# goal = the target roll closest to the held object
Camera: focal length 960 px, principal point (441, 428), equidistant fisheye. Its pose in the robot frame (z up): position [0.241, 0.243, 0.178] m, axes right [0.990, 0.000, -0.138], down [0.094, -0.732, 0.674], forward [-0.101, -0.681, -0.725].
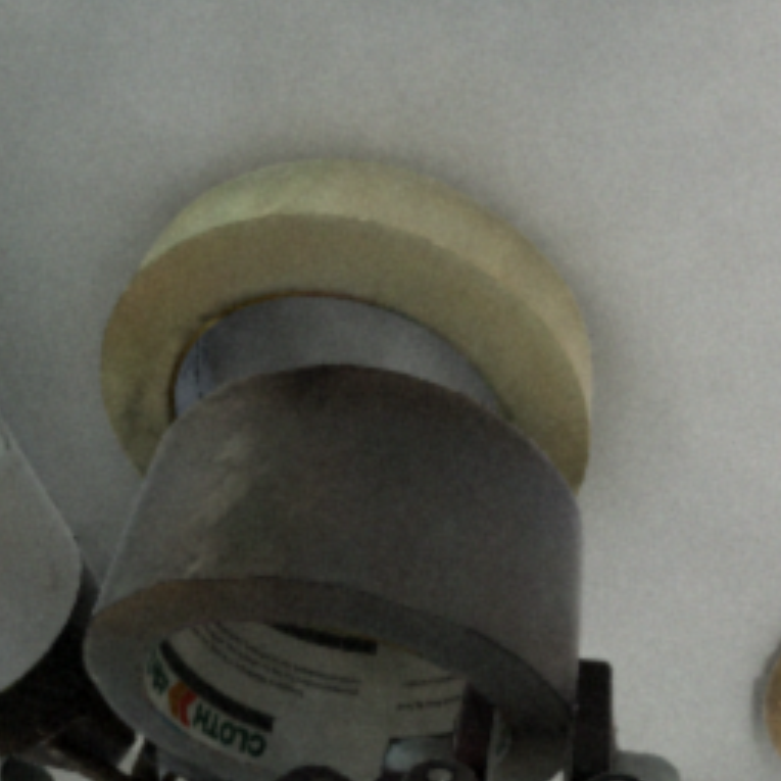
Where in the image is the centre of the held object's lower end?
(363, 526)
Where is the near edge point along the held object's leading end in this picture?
(413, 373)
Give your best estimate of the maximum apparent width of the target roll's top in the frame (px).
503 px
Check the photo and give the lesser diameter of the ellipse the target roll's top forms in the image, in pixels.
363 px
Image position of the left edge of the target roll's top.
(96, 367)
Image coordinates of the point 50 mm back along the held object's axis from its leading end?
(322, 719)
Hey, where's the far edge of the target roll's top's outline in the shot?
(298, 582)
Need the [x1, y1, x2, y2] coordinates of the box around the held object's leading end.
[153, 363, 583, 643]
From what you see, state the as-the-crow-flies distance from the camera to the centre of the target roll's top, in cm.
22.0 cm
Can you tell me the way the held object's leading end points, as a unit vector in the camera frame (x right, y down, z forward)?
[0.12, -0.72, 0.68]
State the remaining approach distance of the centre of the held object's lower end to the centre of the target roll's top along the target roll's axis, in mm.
11.6 mm
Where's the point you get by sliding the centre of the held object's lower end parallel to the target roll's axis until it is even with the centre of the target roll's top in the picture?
(372, 490)
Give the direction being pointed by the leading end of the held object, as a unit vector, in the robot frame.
[-0.02, 0.06, -1.00]
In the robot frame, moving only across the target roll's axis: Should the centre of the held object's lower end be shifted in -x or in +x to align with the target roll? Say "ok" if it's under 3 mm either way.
-x
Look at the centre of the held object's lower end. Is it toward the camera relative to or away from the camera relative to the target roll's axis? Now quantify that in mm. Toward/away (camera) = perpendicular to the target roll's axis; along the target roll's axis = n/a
away, 14.1 mm
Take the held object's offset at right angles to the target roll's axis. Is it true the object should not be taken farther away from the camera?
Yes
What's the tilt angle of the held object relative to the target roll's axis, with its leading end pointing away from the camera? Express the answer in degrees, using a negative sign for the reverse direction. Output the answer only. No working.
-3
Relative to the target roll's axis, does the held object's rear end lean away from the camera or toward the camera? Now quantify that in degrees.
away, 3°
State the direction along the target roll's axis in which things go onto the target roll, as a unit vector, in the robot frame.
[0.00, 0.00, -1.00]
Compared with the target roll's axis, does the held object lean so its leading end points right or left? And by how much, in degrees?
left, 2°
